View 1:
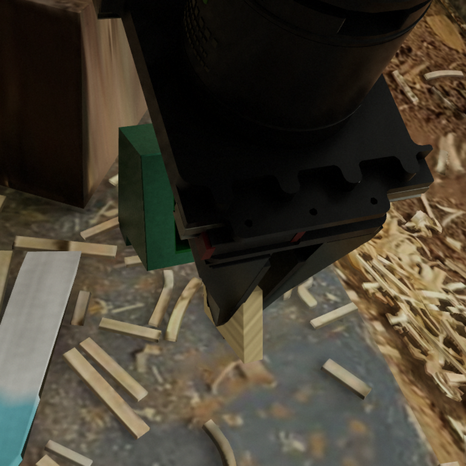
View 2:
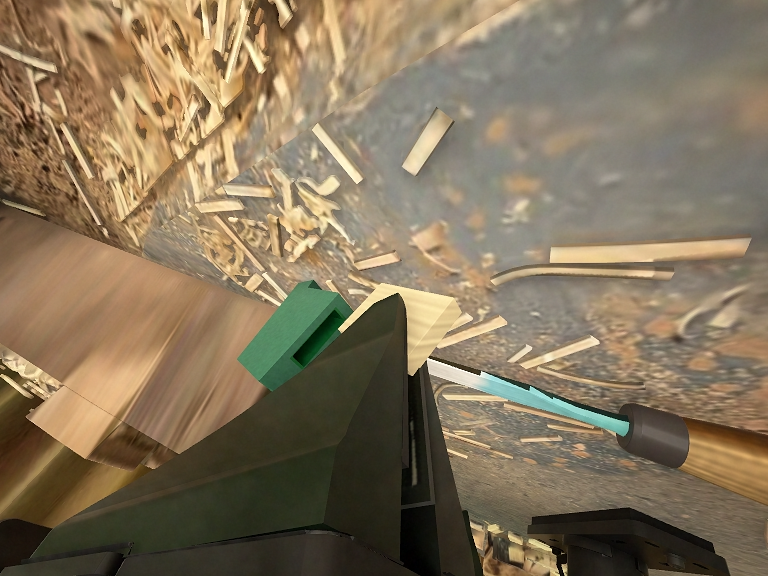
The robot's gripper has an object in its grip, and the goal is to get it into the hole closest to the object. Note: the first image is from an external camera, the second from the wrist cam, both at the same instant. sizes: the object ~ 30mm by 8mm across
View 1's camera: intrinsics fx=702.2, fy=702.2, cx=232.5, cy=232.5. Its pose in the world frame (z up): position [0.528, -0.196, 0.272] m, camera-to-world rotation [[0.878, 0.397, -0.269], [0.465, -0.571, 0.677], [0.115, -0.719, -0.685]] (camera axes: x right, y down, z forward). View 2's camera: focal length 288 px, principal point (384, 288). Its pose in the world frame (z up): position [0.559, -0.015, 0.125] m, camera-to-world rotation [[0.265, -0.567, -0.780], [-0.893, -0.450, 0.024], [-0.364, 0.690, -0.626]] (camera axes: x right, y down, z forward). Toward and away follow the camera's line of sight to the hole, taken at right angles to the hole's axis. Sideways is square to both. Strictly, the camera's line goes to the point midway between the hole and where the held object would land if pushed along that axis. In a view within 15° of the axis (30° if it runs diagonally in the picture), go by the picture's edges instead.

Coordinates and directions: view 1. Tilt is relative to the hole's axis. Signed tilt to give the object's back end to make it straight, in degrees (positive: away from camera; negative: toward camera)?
+4°

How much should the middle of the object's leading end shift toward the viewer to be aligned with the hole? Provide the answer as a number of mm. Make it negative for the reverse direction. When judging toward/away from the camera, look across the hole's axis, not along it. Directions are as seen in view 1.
+18.2

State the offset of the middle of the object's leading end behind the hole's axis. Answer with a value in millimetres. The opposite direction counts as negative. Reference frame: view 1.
+18.2
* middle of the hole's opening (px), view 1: (184, 219)
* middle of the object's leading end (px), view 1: (211, 279)
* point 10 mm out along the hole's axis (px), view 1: (191, 228)
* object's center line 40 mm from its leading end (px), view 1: (248, 322)
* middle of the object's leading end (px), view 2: (365, 310)
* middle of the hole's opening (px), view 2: (319, 337)
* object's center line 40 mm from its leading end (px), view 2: (426, 333)
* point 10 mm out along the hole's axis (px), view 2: (329, 341)
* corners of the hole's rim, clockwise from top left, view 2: (334, 309), (344, 320), (303, 367), (292, 356)
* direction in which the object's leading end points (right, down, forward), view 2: [-0.59, -0.13, 0.79]
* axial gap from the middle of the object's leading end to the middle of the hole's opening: 22.9 mm
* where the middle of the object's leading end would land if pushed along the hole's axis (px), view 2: (338, 304)
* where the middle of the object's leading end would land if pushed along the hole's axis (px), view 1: (193, 254)

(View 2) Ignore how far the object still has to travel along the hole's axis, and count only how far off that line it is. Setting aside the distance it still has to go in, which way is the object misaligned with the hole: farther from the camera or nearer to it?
Farther

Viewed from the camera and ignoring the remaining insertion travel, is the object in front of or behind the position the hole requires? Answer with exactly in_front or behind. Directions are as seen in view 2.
behind
